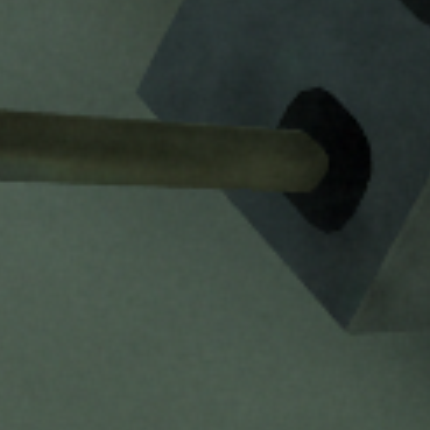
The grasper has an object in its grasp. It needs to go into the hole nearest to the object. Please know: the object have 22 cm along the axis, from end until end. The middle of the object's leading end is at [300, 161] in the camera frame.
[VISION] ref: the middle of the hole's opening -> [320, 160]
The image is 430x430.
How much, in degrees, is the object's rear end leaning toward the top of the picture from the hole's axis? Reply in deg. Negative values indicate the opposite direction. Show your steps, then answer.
Leading end at [300, 161]
30 mm back along its center line: [112, 149]
If it were straight, that would be at [21, 170]
The difference has a component of 17.9 px toward the top of the picture
At about 12.93 px/mm, that's 17.9 / 12.93 = 1.4 mm
Its rear end leans asin(1.4 / 30) = 3° that way, so its leading end points toward the bottom of the picture
=> 3

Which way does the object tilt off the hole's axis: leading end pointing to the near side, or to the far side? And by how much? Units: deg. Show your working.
If it were straight, the object would be seen about 46° from end-on
It's seen about 29° from end-on
Its rear end leans 46 - 29 = 17° to the near side, so its leading end points to the far side
=> 17° to the far side

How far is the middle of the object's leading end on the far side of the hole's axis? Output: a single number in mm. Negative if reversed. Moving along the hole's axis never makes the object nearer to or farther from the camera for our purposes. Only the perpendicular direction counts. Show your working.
Leading end at [300, 161], hole at [320, 160]
Gap along the axis ≈ 2.4 mm
Pushed straight in, it lands at [322, 160]
Its miss has a component of 1.5 px to the near side
Scale that way ≈ 8.62 px/mm
Offset = 1.5 / 8.62 = 0.2 mm
=> -0.2

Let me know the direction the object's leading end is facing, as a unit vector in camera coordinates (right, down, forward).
[0.54, 0.02, 0.84]

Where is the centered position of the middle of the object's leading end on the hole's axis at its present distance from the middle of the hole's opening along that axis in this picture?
[299, 161]

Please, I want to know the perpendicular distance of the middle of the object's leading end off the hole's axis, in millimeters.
0.2
